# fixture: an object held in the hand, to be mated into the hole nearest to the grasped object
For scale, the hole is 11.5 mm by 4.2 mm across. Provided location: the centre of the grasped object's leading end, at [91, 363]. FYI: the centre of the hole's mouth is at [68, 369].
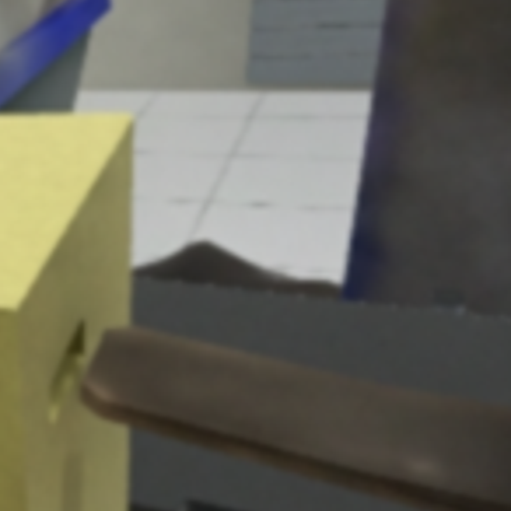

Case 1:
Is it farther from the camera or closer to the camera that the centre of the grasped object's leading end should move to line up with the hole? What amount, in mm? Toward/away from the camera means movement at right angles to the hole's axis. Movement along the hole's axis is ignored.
Closer, 2 mm
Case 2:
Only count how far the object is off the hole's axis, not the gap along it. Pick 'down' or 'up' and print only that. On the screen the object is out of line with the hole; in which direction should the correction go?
down
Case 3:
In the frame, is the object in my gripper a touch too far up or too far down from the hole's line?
up
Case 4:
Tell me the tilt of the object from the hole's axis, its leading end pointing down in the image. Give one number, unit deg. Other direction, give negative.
-7.1
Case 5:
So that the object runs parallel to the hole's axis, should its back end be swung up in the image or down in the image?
Up
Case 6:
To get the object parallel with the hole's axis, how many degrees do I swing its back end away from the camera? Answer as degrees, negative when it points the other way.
-1.5
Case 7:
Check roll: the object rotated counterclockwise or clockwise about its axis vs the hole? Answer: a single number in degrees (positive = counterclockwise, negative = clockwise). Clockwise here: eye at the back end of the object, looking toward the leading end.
8.7
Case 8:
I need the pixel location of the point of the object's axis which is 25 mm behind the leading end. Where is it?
[426, 442]
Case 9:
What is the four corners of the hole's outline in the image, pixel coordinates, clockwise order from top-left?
[83, 315], [84, 356], [51, 428], [49, 385]
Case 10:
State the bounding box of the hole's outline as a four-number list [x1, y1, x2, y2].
[49, 315, 84, 428]
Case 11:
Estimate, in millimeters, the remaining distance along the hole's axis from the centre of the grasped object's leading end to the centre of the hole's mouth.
1 mm
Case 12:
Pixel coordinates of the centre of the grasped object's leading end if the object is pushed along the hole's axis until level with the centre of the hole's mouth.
[74, 362]
